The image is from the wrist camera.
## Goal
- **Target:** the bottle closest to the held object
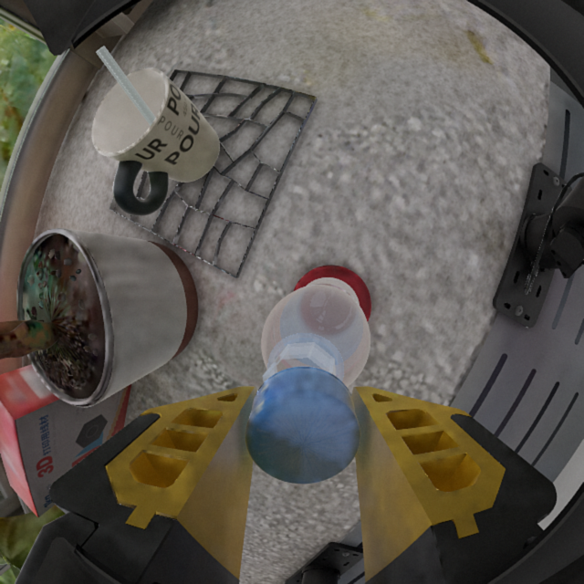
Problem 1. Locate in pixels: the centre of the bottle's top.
[298, 388]

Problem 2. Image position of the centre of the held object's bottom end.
[303, 411]

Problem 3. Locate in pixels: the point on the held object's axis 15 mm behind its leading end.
[302, 436]

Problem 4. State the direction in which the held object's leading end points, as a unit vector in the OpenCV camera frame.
[0.04, -0.07, 1.00]

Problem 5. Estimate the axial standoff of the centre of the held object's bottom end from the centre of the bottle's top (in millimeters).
10 mm

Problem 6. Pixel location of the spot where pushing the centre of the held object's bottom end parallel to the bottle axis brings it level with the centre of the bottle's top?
[307, 398]

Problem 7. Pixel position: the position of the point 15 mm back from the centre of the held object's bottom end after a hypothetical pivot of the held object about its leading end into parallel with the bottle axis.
[295, 436]

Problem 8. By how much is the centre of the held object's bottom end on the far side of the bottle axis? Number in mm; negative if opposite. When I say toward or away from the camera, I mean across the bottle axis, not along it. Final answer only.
3

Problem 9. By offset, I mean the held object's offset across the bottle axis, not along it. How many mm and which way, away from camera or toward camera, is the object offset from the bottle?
3 mm away from the camera.

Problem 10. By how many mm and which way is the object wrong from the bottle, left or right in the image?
4 mm right

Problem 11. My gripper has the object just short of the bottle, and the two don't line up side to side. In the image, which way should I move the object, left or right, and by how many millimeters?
Left, 4 mm
